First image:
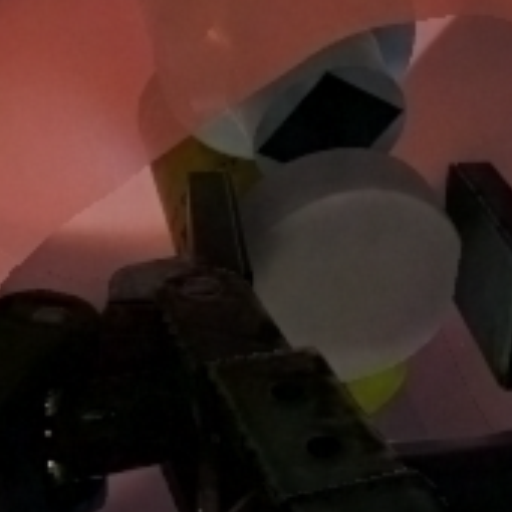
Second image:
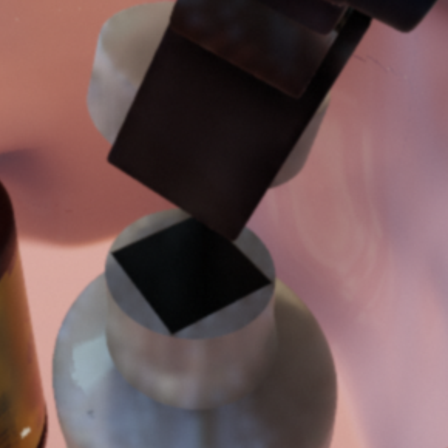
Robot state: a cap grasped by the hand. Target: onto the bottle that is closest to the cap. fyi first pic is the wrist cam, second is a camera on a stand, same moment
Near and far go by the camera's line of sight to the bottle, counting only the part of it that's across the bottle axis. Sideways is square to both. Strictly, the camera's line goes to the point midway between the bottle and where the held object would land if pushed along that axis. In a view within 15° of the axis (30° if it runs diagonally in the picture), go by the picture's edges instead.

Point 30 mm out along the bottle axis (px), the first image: (388, 246)
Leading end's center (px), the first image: (332, 249)
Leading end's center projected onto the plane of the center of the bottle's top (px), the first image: (285, 144)
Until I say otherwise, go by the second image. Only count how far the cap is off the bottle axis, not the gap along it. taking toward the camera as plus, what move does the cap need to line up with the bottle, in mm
+9 mm
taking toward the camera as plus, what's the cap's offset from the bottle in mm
-9 mm
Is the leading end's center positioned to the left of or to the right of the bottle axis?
Right
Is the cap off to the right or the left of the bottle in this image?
The right
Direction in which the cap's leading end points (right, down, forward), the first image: [-0.07, -0.40, 0.91]
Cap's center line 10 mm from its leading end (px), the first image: (346, 284)
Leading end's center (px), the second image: (196, 115)
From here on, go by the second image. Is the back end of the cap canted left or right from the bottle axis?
Right
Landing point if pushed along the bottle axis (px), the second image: (198, 231)
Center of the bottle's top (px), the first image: (331, 131)
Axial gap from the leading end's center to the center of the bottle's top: 27 mm
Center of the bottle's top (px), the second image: (188, 266)
